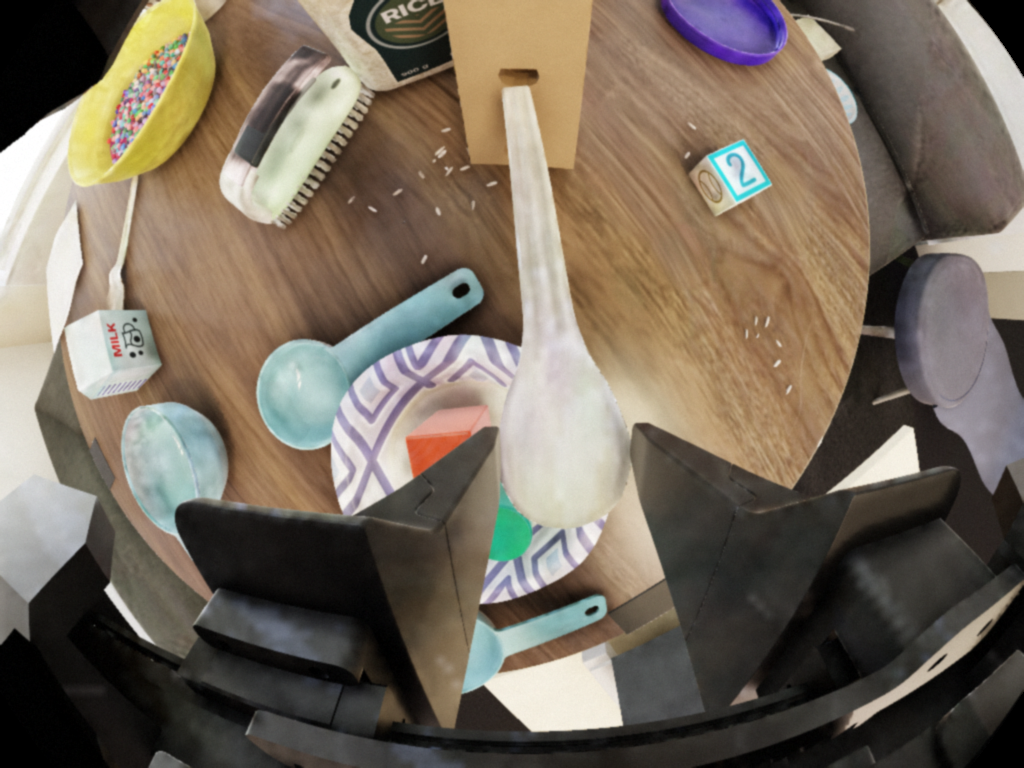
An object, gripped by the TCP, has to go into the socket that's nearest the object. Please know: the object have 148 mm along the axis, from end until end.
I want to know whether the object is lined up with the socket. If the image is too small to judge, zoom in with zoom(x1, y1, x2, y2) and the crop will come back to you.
zoom(430, 50, 560, 180)
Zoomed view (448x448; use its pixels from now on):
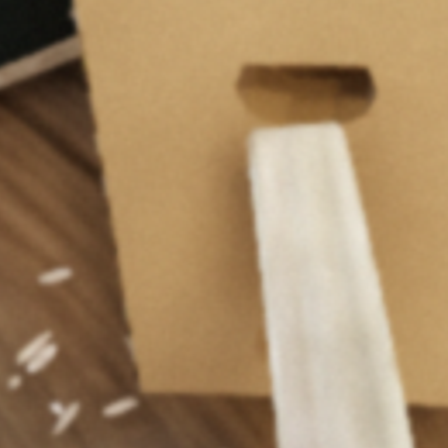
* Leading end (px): [295, 136]
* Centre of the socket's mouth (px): [306, 97]
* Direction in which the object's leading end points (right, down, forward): [-0.11, -0.99, 0.08]
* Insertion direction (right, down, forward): [0.10, -0.96, 0.25]
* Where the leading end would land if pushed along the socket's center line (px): [302, 98]

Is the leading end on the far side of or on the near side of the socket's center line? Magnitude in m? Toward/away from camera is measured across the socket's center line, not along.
Far side, 0.0002 m

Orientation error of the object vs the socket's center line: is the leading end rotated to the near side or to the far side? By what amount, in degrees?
Near side, 9°

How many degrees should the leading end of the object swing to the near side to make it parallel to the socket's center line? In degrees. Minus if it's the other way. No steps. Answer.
-9

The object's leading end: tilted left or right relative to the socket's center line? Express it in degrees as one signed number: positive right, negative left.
-13
